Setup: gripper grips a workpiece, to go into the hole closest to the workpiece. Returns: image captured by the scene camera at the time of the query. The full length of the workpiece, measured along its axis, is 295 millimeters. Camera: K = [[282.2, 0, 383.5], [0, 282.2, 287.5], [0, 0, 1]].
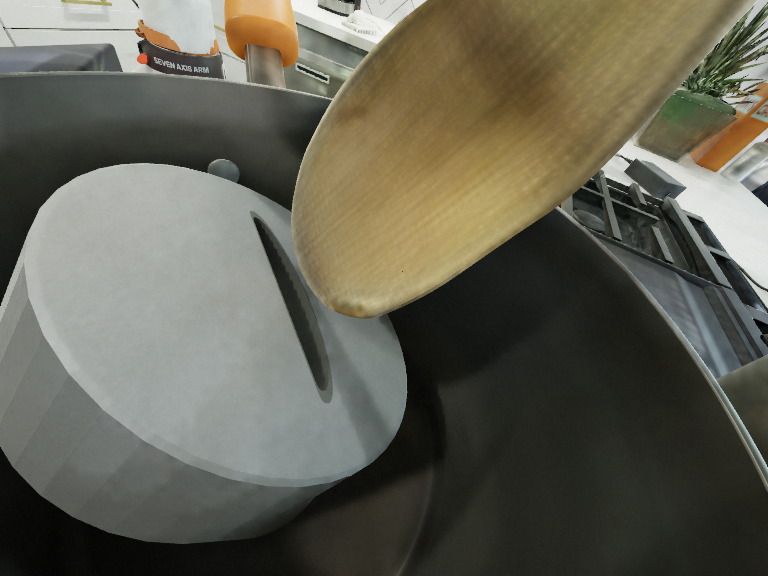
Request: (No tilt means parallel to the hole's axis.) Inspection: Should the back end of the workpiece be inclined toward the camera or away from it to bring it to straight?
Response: The back end should be inclined 7° away from the camera.
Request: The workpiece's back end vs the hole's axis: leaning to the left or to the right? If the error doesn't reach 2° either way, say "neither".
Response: right
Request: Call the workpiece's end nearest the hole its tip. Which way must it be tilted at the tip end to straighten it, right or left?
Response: right
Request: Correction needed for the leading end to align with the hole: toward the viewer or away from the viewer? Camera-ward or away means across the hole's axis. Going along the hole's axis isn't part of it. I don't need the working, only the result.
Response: toward
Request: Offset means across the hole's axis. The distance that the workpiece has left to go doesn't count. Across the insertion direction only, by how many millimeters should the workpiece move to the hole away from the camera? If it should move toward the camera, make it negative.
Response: -7.1 mm
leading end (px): [302, 260]
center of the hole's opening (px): [293, 290]
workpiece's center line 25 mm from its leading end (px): [363, 205]
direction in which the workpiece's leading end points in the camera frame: [-0.74, 0.51, 0.43]
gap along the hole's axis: 5.3 mm
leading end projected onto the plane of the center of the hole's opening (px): [291, 272]
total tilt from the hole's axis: 8°
